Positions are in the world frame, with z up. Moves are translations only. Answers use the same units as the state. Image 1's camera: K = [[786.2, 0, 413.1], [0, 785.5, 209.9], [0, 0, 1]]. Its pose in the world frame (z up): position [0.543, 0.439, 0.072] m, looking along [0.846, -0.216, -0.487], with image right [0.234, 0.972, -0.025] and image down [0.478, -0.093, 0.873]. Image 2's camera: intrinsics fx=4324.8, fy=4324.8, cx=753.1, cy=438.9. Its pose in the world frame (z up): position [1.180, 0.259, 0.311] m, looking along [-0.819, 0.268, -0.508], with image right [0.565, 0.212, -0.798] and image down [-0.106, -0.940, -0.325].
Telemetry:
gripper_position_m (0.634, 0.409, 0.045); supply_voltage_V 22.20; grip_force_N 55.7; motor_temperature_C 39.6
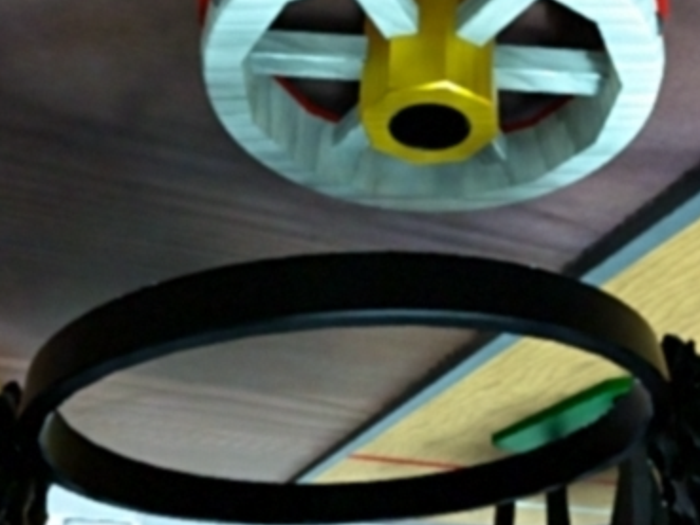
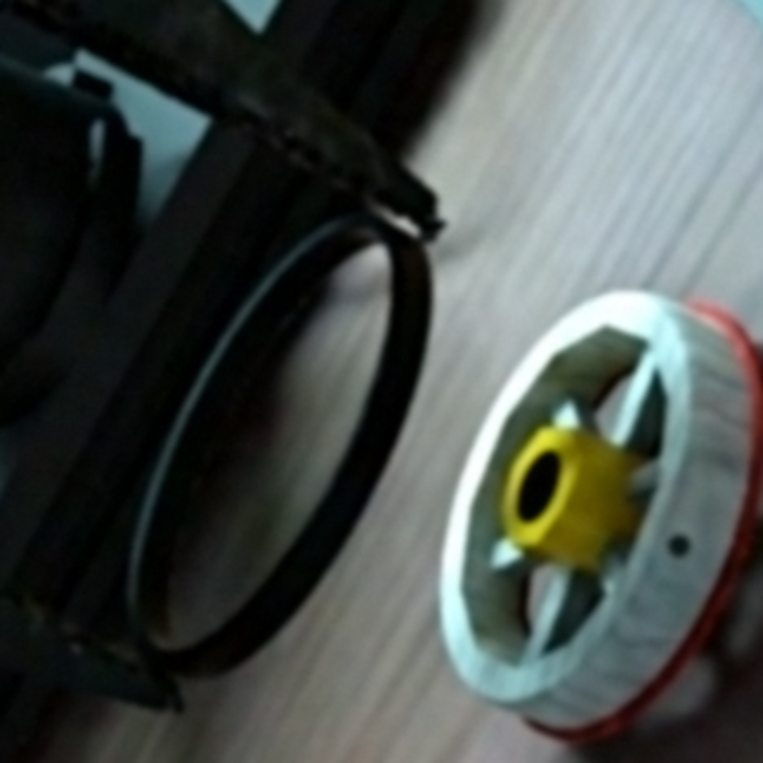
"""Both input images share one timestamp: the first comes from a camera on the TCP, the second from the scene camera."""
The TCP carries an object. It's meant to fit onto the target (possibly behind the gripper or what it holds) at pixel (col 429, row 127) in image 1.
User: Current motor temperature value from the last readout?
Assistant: 39.6 C
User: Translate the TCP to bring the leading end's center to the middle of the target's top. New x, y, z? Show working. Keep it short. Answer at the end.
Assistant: Now at (0.634, 0.409, 0.045)
Move by (0.001, 0.008, -0.040)
x: 0.634 + 0.001 = 0.635
y: 0.409 + 0.008 = 0.417
z: 0.045 - 0.040 = 0.005
So: (0.635, 0.417, 0.005)
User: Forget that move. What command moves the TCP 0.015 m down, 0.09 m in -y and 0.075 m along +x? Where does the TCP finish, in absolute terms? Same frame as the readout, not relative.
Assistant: (0.709, 0.319, 0.030)
